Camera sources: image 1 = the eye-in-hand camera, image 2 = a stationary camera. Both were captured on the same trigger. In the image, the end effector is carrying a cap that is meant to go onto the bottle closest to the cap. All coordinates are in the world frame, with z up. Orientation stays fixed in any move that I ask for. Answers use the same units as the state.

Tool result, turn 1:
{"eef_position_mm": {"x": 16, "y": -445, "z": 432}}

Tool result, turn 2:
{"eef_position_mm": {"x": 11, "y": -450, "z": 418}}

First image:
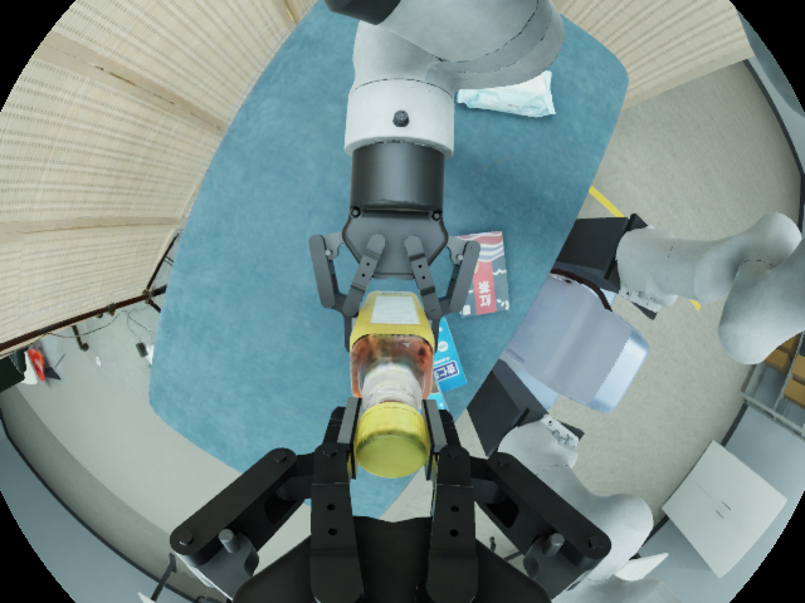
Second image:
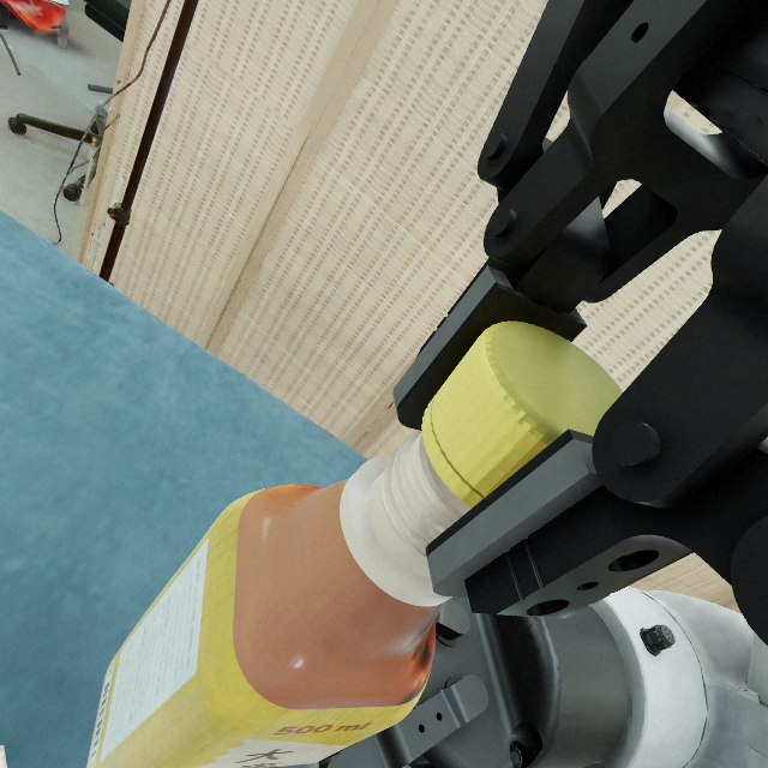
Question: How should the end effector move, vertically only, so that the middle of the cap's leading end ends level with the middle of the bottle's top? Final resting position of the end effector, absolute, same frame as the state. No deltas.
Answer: {"x": 11, "y": -450, "z": 411}
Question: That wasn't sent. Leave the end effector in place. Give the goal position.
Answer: {"x": 11, "y": -450, "z": 418}
